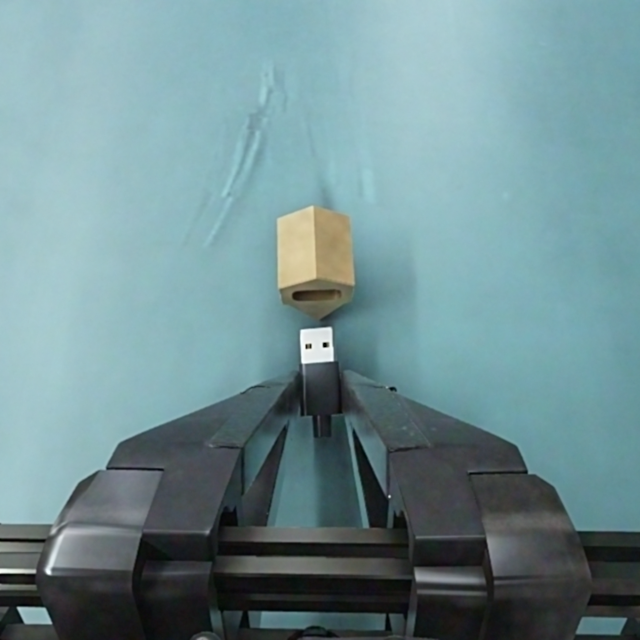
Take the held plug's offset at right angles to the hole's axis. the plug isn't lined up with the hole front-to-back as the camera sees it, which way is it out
back, away from the camera
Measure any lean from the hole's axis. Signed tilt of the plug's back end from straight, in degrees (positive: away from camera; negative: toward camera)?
+5.4°
